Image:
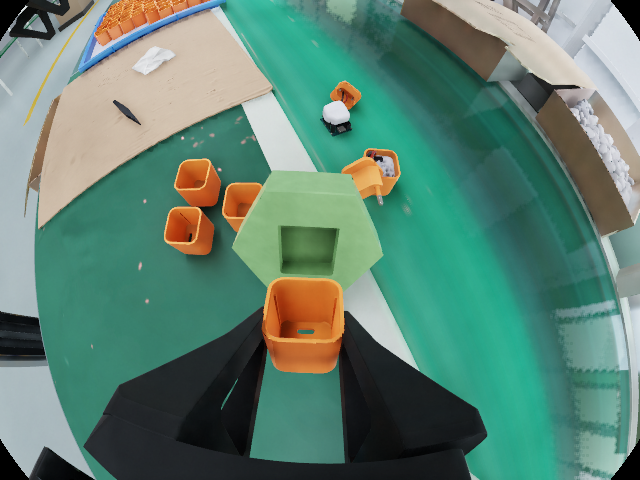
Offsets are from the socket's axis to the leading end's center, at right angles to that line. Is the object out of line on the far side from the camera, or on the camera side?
On the far side from the camera, 1.8 mm.
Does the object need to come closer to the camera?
Yes.
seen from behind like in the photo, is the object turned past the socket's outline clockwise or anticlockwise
anticlockwise
